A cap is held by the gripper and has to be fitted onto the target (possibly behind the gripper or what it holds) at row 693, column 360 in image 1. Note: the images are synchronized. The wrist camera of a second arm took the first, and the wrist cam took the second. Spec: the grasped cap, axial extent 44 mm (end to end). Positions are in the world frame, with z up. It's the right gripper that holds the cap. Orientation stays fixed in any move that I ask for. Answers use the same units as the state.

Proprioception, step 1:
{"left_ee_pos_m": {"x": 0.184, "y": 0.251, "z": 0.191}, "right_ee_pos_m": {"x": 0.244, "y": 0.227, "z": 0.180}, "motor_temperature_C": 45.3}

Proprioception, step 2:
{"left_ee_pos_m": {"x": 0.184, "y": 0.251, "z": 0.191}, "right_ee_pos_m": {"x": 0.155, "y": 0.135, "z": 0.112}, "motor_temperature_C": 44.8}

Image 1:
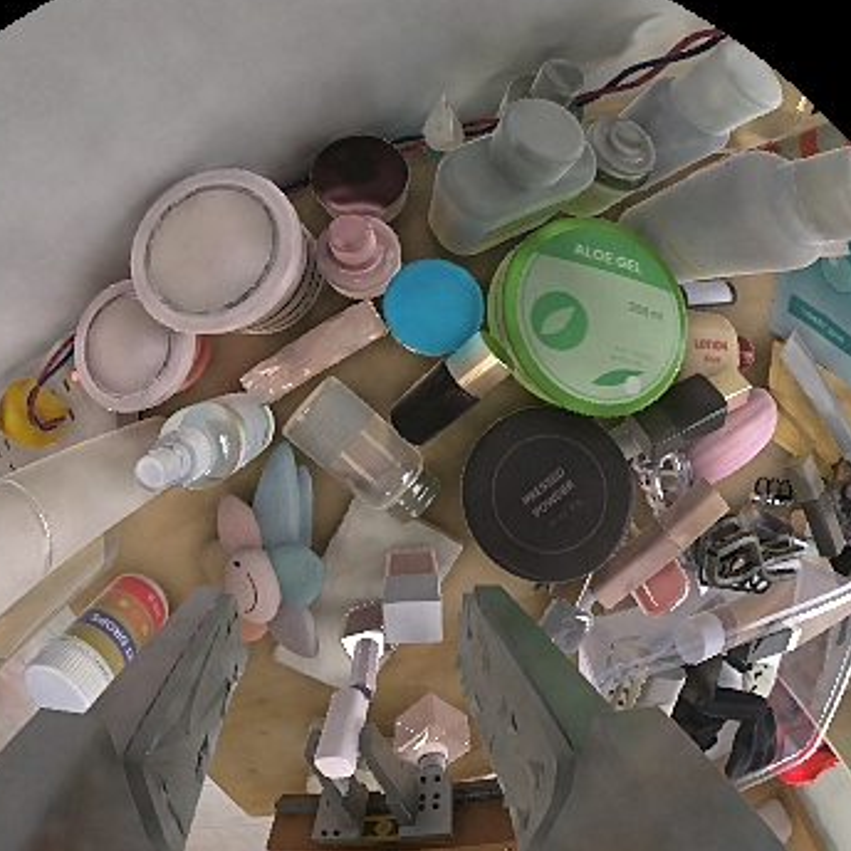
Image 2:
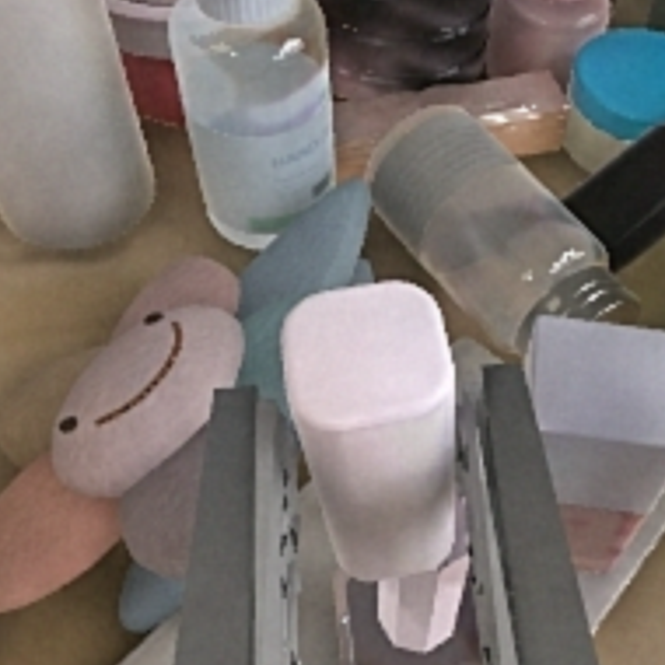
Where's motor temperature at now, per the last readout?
44.8 C

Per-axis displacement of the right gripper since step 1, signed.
{"x": -0.089, "y": -0.092, "z": -0.068}

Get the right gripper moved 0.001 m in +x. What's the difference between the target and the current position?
{"x": 0.001, "y": 0.000, "z": 0.000}
